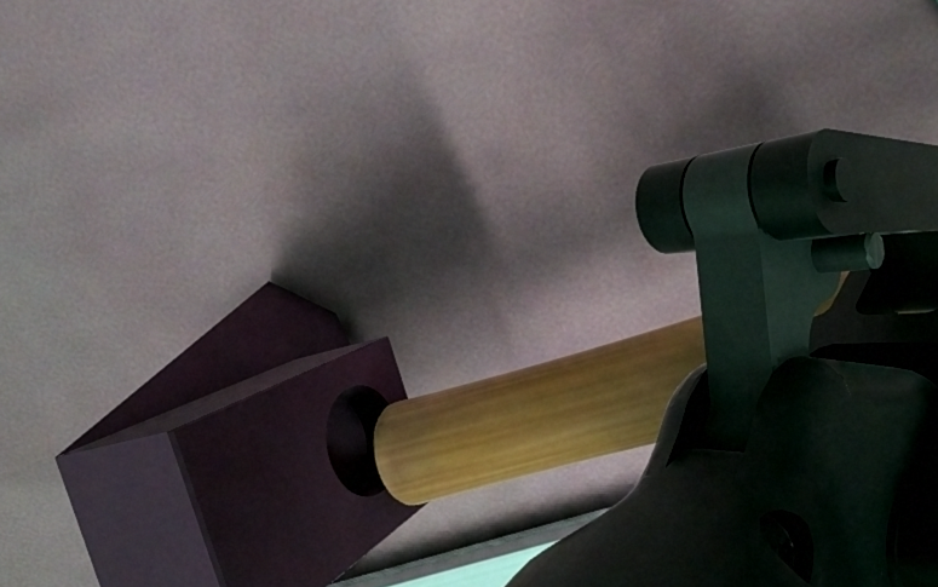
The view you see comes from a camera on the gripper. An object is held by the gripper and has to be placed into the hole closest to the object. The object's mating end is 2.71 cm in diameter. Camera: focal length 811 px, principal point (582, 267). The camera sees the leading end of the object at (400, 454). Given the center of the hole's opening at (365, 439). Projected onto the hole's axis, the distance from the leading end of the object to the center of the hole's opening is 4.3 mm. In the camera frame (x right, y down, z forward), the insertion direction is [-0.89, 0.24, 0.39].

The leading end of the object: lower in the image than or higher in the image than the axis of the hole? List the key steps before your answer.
Leading end at (400, 454), hole at (365, 439)
Gap along the axis ≈ 4.3 mm
Pushed straight in, it lands at (387, 456)
Its miss has a component of 21.0 px down in the image
Scale that way ≈ 3.88 px/mm
Offset = 21.0 / 3.88 = 5.4 mm
=> lower
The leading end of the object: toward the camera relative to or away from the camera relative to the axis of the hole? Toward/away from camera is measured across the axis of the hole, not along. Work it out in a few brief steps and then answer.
Leading end at (400, 454), hole at (365, 439)
Gap along the axis ≈ 4.3 mm
Pushed straight in, it lands at (387, 456)
Its miss has a component of 19.9 px away from the camera
Scale that way ≈ 2.51 px/mm
Offset = 19.9 / 2.51 = 7.9 mm
=> away
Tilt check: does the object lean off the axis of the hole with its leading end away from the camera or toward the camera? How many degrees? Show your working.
If it were straight, the object would be seen about 52° from end-on
It's seen about 58° from end-on
Its rear end leans 58 - 52 = 6° away from the camera, so its leading end points toward the camera
=> toward, 6°
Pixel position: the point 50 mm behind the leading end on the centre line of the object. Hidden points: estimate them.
(573, 408)
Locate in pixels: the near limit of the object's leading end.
(372, 460)
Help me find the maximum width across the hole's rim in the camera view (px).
112 px
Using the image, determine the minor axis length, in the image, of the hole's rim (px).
73 px
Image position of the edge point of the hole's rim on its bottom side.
(373, 496)
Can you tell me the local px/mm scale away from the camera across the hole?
2.6
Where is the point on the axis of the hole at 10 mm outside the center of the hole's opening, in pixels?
(396, 433)
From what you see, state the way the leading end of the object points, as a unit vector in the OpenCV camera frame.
[-0.91, 0.29, 0.28]
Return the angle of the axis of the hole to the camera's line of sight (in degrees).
50°
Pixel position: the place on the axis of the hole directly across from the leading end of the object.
(378, 437)
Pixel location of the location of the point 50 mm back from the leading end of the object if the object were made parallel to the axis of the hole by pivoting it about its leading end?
(568, 423)
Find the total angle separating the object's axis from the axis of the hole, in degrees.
7°
